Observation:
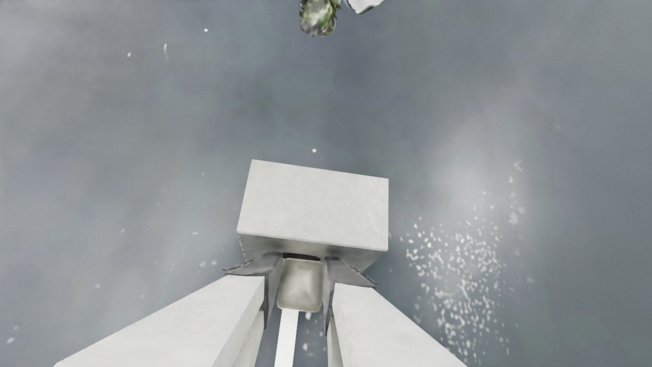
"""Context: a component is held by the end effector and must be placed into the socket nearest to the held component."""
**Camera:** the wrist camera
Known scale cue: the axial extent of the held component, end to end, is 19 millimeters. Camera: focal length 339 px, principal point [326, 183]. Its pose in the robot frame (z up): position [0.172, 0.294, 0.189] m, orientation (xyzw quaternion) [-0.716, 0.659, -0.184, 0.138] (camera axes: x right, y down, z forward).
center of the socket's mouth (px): [299, 257]
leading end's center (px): [303, 261]
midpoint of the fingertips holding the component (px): [302, 271]
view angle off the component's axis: 71 degrees
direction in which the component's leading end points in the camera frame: [0.06, -0.84, 0.54]
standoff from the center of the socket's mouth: 1.4 mm
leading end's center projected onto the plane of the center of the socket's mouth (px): [303, 257]

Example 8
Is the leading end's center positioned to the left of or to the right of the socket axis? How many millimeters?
right, 1.9 mm

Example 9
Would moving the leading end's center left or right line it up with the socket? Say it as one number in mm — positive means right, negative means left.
-1.9

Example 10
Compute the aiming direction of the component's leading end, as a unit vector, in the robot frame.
[0.99, -0.01, -0.10]

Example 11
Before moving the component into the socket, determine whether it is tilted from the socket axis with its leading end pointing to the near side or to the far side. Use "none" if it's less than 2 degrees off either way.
far side

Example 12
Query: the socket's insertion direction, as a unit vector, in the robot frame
[1.00, -0.02, 0.00]

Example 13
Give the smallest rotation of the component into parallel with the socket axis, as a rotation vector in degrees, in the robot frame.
[0, -6, -1]

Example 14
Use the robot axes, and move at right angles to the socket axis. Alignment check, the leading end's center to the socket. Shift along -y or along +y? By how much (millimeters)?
+y, 1.9 mm
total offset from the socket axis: 1.9 mm
